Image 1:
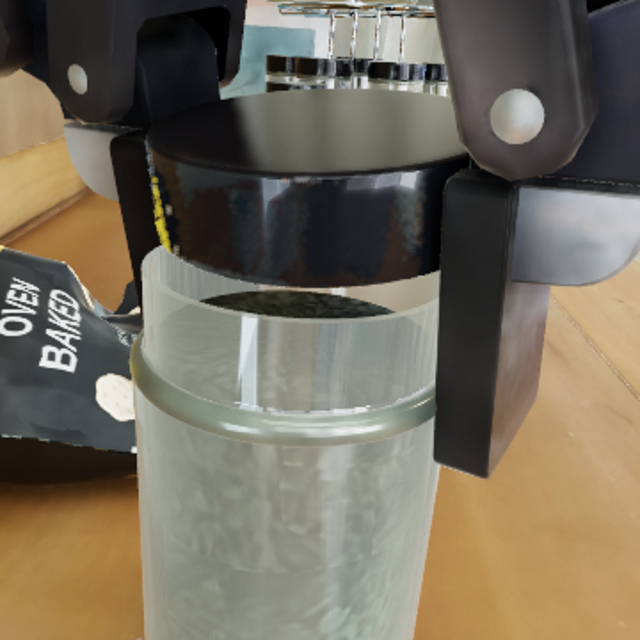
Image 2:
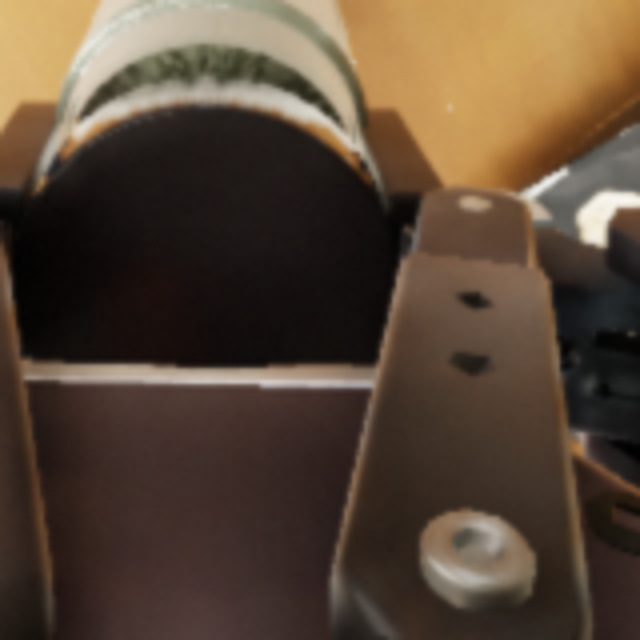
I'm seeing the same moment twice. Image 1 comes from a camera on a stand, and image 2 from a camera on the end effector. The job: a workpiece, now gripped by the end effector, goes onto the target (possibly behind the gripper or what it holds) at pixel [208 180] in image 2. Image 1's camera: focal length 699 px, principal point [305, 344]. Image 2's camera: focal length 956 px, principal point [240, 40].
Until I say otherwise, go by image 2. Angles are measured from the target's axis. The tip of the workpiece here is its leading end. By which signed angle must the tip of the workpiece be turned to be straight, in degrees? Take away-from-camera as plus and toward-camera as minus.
-9°
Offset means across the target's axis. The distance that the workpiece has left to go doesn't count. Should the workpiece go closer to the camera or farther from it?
Closer
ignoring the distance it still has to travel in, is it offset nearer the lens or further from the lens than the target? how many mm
further from the lens, 6 mm
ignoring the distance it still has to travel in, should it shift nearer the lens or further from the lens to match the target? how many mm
nearer the lens, 6 mm
